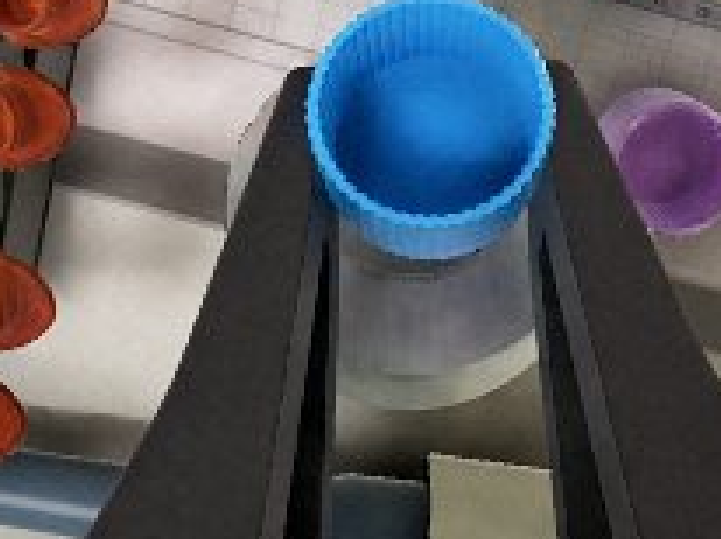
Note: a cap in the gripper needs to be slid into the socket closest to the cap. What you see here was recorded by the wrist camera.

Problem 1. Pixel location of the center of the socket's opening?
(410, 187)
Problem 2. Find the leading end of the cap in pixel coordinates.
(431, 152)
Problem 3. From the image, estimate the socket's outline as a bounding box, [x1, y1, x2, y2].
[316, 106, 504, 278]
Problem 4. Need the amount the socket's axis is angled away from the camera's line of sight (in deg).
26
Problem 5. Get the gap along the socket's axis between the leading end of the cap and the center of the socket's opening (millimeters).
29.3
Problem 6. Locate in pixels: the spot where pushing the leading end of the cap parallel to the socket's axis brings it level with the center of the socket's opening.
(430, 268)
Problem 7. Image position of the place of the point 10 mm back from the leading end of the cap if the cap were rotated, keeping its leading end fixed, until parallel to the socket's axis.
(431, 98)
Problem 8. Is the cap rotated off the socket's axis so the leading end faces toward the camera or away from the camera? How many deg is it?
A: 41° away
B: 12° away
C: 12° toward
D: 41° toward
B
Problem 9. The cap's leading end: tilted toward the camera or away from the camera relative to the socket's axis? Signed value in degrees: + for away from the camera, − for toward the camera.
12
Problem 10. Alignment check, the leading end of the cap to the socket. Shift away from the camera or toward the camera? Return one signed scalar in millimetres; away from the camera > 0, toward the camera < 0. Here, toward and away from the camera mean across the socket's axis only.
10.8
